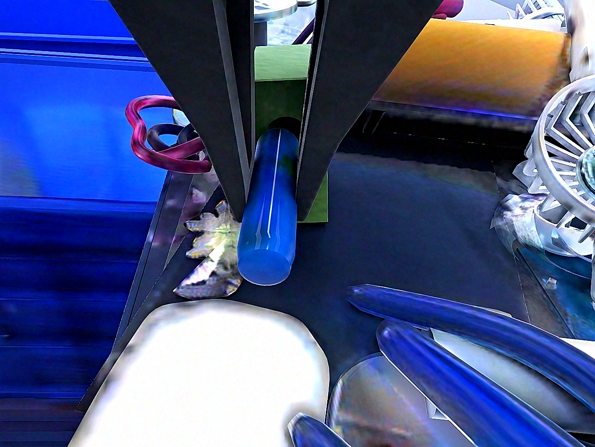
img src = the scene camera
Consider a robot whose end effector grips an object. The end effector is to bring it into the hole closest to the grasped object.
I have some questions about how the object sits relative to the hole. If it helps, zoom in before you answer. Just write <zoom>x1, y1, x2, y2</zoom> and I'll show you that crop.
<zoom>200, 100, 370, 270</zoom>
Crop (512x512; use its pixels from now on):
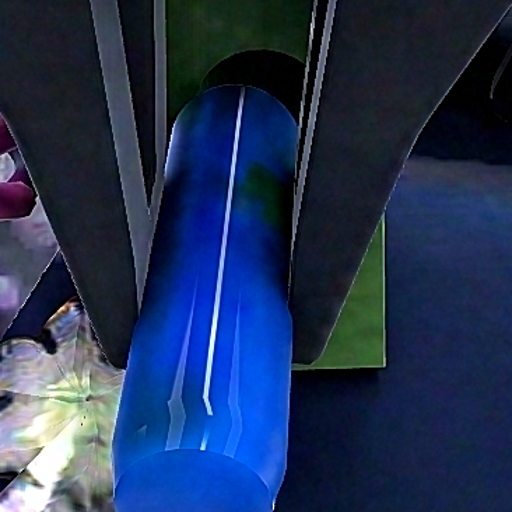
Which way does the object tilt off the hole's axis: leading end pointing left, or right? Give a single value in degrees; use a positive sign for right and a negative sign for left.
0
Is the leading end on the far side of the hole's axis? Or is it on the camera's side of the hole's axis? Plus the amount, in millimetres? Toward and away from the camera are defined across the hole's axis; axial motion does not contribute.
2 mm to the far side
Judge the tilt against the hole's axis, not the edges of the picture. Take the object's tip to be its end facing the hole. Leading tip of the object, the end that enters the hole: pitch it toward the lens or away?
Away
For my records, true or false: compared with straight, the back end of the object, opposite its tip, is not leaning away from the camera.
False
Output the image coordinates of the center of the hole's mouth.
(261, 113)
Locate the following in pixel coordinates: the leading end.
(237, 135)
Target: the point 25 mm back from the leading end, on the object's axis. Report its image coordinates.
(222, 269)
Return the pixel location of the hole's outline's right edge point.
(329, 119)
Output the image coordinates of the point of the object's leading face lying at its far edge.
(233, 188)
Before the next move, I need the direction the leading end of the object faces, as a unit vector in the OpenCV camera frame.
[0.03, -0.65, 0.76]
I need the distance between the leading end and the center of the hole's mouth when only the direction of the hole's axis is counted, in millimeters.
2
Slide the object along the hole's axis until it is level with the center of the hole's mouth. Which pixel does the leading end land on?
(238, 128)
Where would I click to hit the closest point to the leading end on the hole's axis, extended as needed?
(261, 120)
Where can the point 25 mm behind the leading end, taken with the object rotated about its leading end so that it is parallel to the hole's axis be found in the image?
(225, 253)
